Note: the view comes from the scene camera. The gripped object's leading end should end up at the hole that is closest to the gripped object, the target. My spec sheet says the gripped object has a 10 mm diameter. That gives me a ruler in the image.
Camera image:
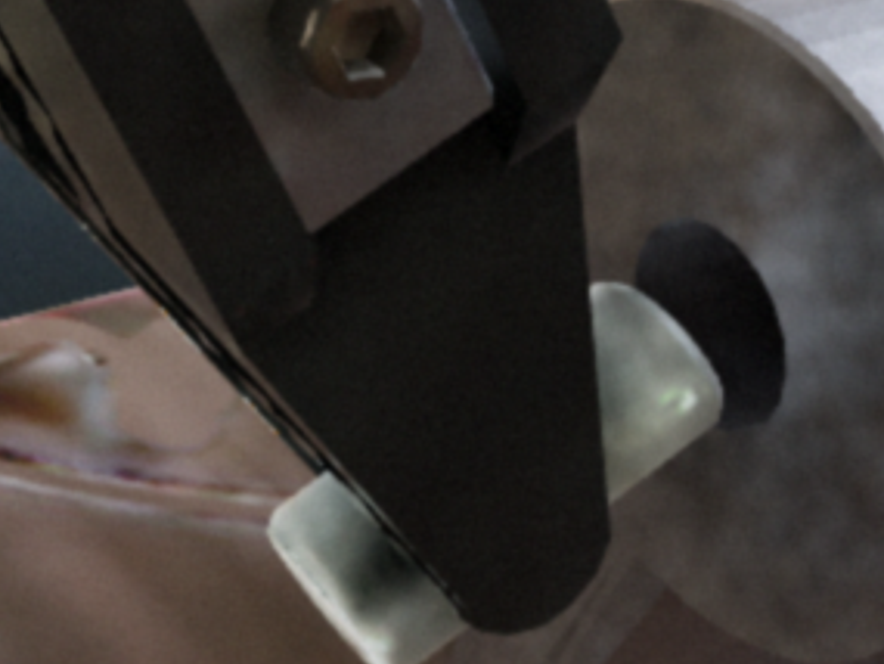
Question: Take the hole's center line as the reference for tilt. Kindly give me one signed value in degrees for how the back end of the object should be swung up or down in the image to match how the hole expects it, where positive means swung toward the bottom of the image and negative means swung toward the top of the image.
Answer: -22°

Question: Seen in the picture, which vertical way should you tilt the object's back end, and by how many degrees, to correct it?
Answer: Up, 22°

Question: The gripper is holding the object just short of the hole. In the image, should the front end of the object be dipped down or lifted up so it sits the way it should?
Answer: down

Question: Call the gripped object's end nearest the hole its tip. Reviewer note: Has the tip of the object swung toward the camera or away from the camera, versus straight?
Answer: The tip has swung 17° toward the camera.
